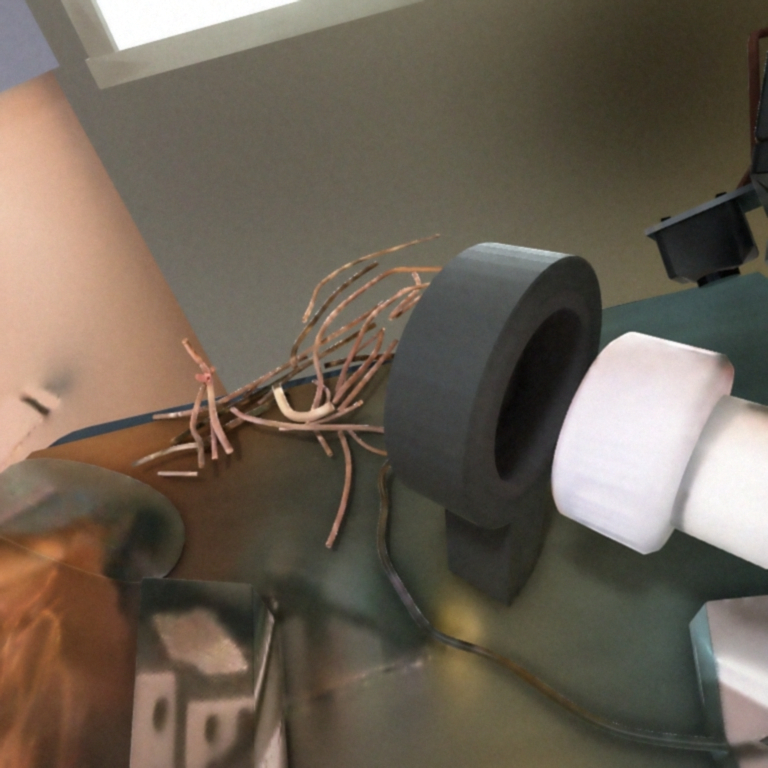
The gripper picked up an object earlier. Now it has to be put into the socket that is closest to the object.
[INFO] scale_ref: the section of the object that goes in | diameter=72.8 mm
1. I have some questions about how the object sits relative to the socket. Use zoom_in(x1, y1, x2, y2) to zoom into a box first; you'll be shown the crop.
zoom_in(318, 170, 768, 620)
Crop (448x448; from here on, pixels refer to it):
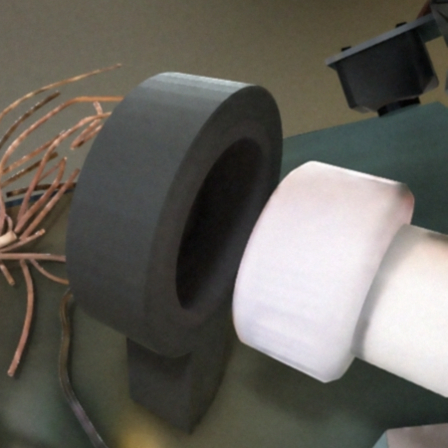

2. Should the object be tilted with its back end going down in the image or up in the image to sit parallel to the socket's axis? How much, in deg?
1° up

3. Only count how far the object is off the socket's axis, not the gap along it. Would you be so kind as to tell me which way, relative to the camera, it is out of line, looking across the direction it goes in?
Away from the camera

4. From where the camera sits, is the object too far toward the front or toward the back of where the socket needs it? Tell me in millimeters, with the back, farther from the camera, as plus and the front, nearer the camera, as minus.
+2.2 mm

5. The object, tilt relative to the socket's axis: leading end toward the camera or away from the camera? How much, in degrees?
1° away

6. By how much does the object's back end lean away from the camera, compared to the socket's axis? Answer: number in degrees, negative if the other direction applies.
-1
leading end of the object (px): [275, 252]
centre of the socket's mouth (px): [224, 227]
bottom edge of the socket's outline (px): [193, 313]
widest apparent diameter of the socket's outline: 186 px
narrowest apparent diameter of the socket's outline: 67 px
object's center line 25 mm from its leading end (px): [344, 277]
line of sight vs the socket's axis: 70°
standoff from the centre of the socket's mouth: 21.1 mm
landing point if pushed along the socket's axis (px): [223, 234]
